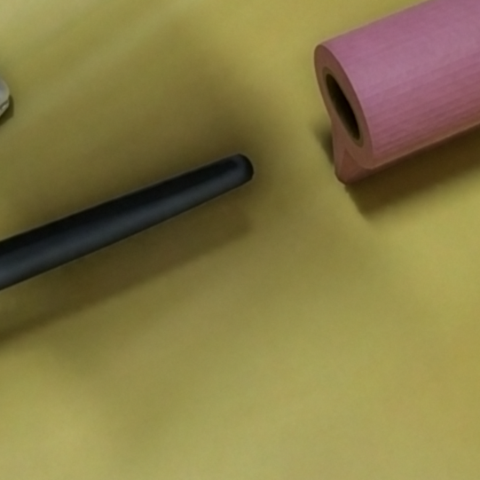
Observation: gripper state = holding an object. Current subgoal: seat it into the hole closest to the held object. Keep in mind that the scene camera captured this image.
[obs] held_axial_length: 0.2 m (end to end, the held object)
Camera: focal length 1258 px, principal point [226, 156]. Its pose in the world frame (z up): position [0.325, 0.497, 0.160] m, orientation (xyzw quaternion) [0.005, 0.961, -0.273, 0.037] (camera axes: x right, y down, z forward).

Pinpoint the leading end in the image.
[251, 164]
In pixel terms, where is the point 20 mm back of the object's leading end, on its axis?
[108, 220]
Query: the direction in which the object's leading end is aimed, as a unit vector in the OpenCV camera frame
[0.92, -0.36, 0.16]
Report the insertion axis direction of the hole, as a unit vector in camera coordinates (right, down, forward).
[0.91, -0.38, 0.15]
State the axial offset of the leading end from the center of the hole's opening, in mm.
14
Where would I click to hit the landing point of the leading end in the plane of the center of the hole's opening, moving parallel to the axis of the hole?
[349, 123]
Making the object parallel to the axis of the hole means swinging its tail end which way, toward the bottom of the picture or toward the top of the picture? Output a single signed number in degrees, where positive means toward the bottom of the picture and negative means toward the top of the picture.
1
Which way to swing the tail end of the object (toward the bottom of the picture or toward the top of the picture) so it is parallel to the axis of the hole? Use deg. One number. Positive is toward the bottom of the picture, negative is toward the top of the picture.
1
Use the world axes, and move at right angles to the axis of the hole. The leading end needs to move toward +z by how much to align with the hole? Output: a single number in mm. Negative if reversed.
1
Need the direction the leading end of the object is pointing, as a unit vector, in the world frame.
[-0.92, -0.40, -0.02]
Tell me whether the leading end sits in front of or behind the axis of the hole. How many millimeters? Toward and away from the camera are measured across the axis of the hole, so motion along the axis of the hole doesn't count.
0 mm
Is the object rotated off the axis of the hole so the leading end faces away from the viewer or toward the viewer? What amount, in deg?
0 degrees
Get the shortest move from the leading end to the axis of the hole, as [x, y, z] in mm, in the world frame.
[0.9, -2.0, 1.1]
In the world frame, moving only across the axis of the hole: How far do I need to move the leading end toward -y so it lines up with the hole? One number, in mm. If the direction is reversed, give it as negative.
2
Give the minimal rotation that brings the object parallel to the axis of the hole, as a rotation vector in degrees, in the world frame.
[0, 1, 1]
